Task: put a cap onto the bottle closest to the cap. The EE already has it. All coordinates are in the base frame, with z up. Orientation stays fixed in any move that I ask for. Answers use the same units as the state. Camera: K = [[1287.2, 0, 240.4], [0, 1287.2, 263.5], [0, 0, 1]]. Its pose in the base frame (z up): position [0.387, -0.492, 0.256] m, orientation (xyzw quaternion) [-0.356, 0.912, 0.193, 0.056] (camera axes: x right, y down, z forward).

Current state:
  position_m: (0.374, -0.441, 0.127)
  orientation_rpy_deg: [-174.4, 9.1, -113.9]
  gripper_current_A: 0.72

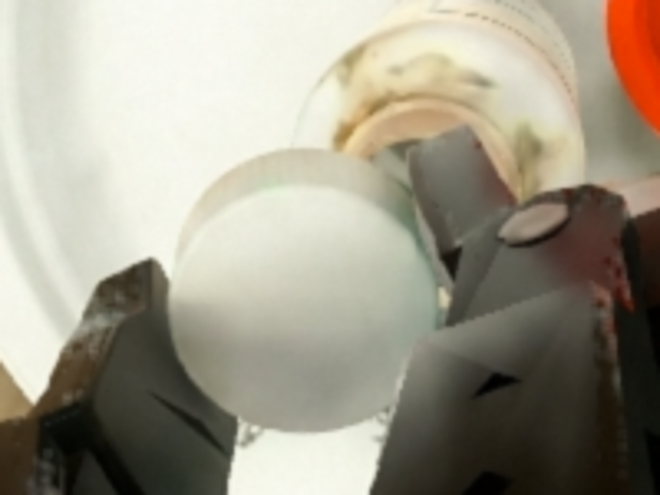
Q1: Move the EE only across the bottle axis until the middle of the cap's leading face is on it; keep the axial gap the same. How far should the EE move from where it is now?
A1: (-0.008, -0.003, 0.000)

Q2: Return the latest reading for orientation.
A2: [-174.4, 9.1, -113.9]
